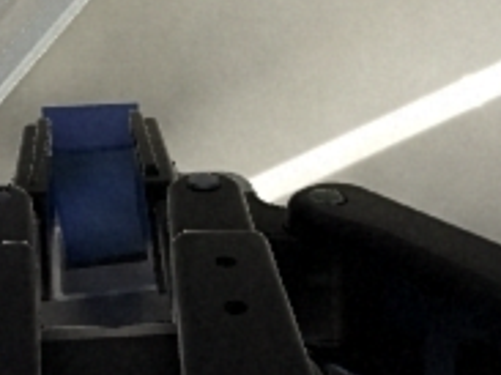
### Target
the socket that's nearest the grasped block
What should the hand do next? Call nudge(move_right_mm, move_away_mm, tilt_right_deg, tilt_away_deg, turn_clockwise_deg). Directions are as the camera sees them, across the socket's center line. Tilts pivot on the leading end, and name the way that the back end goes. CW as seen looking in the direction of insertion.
nudge(0.6, -5.0, 1, 0, 1)

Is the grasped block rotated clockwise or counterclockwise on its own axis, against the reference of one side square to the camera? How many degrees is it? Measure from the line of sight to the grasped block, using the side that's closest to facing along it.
Counterclockwise, 2.3°

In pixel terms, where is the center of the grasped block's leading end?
(106, 232)

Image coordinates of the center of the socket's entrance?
(111, 254)

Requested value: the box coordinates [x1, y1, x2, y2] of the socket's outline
[58, 219, 163, 293]

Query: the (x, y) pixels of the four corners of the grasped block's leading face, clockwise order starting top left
(62, 213), (139, 202), (156, 254), (67, 266)

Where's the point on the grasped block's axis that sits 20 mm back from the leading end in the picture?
(96, 157)

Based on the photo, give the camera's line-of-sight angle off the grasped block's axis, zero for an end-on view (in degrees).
58.9°

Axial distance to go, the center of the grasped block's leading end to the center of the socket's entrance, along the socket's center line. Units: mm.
3 mm

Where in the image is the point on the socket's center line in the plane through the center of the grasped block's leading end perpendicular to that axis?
(110, 243)

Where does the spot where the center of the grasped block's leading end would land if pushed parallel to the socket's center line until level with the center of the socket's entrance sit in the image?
(107, 242)
